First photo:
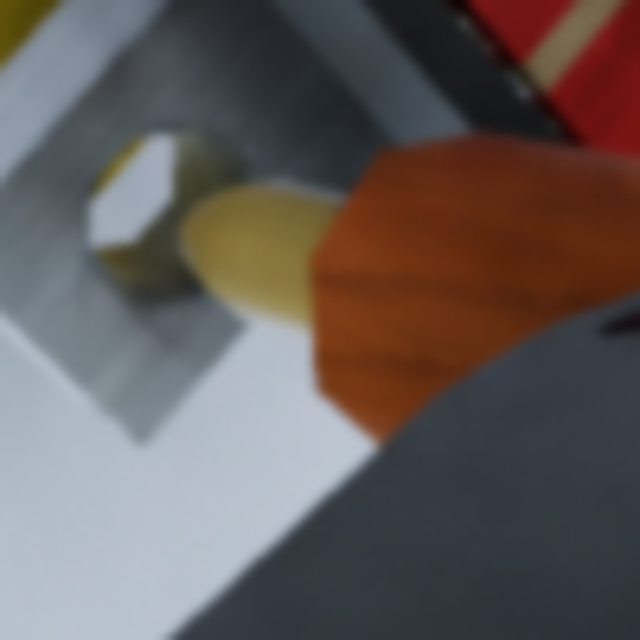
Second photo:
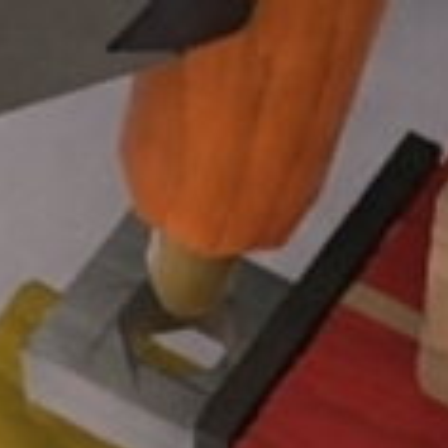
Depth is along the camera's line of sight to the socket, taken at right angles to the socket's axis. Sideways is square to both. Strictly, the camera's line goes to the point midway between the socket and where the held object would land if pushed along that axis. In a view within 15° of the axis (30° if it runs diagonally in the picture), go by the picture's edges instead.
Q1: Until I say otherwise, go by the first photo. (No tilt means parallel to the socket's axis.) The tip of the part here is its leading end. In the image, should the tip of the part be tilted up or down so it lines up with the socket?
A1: up
